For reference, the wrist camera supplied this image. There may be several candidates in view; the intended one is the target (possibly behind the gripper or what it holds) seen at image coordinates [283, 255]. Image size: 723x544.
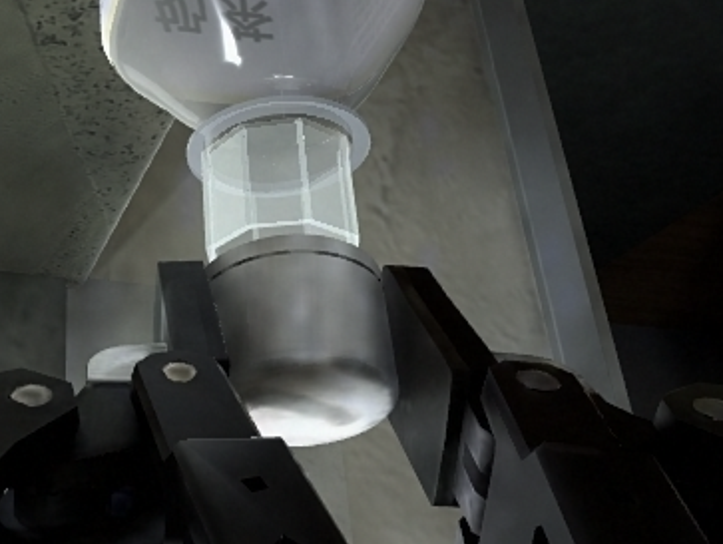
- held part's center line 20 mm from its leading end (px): (297, 395)
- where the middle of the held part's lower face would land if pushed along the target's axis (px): (284, 262)
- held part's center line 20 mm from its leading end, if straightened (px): (297, 401)

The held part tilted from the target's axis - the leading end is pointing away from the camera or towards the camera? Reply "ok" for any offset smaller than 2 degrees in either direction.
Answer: away

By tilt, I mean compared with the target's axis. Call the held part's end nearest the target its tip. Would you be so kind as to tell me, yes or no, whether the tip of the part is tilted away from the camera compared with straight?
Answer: Yes

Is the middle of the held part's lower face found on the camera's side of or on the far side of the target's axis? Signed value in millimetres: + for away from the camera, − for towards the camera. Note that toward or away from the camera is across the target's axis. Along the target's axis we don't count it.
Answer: +2.5

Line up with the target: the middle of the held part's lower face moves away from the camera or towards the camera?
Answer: towards

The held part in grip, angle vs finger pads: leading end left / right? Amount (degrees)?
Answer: right, 1 degree

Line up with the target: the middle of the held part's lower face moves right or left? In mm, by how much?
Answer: 0.0 mm
